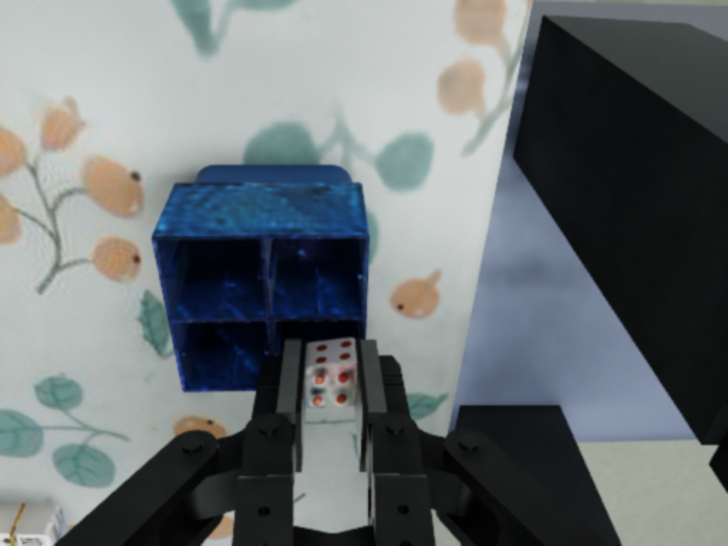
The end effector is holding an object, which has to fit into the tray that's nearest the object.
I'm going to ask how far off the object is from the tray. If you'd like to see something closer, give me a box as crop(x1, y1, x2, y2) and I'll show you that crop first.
crop(260, 240, 470, 450)
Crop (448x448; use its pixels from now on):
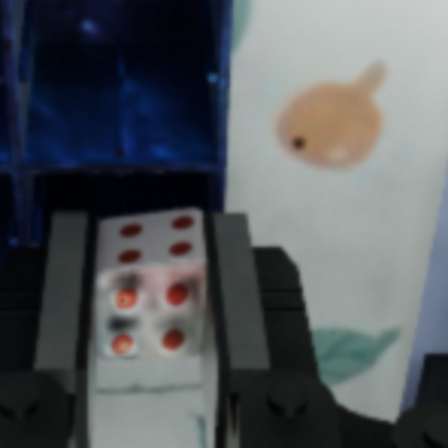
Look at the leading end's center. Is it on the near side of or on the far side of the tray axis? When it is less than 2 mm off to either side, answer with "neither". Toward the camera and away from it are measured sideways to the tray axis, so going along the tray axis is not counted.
neither
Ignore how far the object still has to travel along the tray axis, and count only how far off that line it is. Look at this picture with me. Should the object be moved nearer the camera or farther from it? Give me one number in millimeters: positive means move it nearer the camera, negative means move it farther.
-1 mm
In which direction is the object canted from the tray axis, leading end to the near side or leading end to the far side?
far side
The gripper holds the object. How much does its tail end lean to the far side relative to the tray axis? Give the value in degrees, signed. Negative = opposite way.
-9
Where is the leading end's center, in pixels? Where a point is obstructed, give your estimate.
(150, 252)
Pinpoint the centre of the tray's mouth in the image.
(121, 247)
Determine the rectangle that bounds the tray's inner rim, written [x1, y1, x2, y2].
[22, 171, 217, 317]
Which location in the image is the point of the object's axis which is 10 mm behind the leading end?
(151, 289)
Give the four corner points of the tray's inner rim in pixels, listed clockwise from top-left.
(22, 174), (217, 171), (212, 313), (31, 317)
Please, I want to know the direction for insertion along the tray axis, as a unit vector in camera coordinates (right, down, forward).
[-0.06, -0.55, 0.83]
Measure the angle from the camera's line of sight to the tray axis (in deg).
41°
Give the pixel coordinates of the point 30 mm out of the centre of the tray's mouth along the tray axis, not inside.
(122, 393)
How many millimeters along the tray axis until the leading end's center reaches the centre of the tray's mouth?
3 mm
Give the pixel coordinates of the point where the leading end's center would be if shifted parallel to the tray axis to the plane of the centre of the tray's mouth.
(149, 241)
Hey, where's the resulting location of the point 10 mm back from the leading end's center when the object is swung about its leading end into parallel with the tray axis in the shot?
(151, 298)
